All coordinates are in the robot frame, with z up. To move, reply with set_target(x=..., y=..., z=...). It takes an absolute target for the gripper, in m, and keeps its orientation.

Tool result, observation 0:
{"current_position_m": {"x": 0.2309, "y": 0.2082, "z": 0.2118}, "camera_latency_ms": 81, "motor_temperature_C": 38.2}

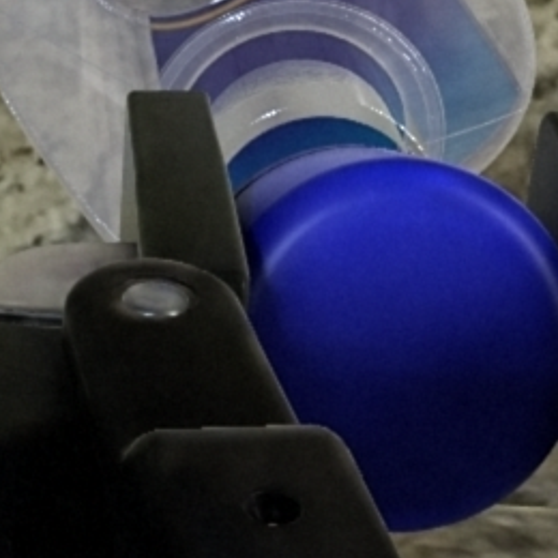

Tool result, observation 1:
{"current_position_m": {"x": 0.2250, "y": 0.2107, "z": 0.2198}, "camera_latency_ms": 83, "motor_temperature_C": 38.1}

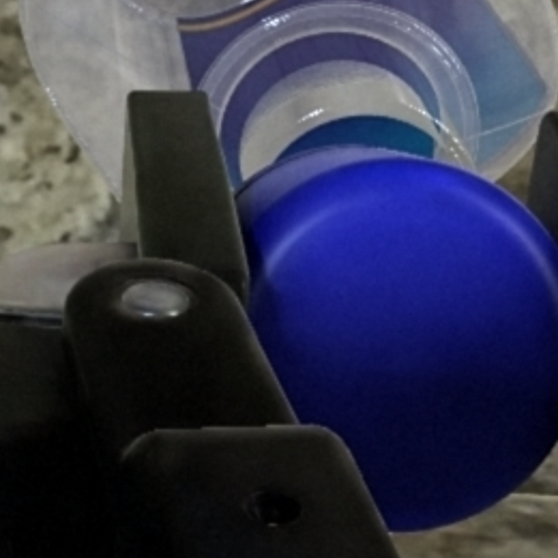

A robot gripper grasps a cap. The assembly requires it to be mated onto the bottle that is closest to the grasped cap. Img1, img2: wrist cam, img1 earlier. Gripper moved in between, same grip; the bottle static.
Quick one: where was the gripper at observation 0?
{"x": 0.2309, "y": 0.2082, "z": 0.2118}
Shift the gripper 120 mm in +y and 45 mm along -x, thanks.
set_target(x=0.1800, y=0.3307, z=0.2198)
